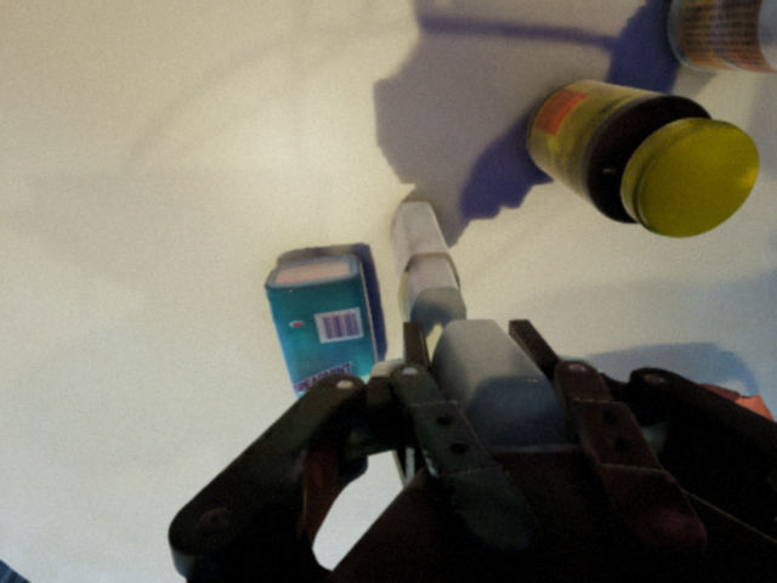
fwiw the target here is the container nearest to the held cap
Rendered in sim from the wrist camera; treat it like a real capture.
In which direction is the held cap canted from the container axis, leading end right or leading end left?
Left
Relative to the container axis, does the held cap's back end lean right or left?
Right
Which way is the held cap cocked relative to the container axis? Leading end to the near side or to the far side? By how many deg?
Far side, 15°
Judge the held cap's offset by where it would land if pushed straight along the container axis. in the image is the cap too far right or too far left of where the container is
too far right
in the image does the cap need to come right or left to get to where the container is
left
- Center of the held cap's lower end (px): [470, 381]
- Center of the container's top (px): [437, 329]
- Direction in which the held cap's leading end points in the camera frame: [-0.05, -0.25, 0.97]
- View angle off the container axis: 36°
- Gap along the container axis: 33.4 mm
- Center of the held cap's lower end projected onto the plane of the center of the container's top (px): [453, 326]
